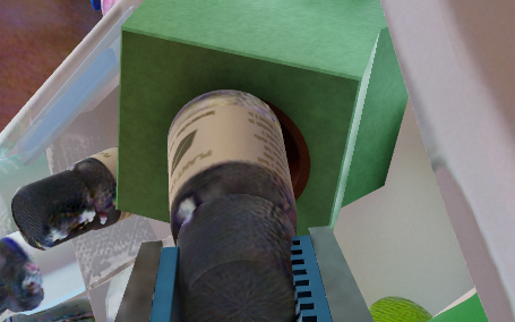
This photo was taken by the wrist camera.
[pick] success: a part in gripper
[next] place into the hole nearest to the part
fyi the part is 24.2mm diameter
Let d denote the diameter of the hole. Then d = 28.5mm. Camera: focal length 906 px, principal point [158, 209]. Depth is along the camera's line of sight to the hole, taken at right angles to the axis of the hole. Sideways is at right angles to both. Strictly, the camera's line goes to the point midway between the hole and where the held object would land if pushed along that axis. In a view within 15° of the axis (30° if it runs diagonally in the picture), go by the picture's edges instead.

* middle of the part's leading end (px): [224, 138]
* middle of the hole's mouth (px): [237, 157]
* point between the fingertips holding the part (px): [239, 281]
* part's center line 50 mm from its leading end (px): [239, 278]
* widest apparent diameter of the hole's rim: 128 px
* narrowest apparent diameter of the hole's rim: 104 px
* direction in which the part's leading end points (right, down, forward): [0.01, -0.53, 0.85]
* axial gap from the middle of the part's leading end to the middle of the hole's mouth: 6.4 mm
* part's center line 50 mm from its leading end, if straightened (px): [141, 286]
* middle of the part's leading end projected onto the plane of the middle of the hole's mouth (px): [232, 124]
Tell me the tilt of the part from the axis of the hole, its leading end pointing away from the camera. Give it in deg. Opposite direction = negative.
12
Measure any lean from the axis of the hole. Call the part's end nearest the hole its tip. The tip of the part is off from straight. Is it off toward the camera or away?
away
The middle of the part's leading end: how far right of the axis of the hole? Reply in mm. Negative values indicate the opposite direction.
-4.3
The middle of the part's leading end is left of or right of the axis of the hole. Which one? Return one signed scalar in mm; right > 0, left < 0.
-4.3
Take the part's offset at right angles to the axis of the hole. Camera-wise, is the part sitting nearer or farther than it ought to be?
nearer
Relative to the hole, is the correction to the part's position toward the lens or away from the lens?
Away from the lens
